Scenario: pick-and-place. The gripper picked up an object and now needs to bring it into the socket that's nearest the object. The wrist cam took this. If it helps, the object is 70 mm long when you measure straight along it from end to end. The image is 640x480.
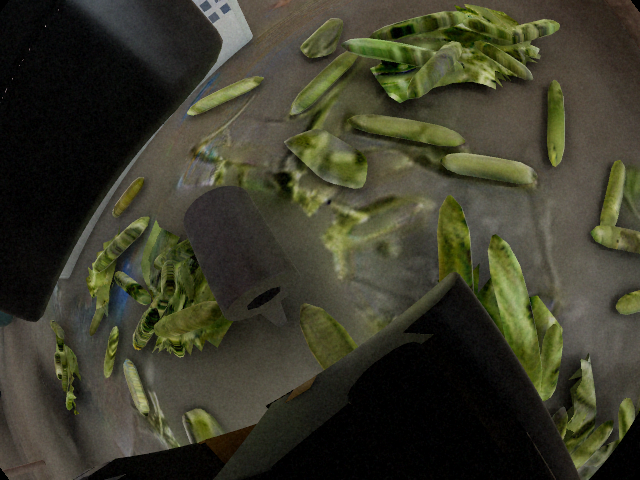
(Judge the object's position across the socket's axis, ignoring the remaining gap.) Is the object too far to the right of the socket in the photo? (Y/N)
Y
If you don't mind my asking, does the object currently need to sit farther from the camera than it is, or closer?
farther
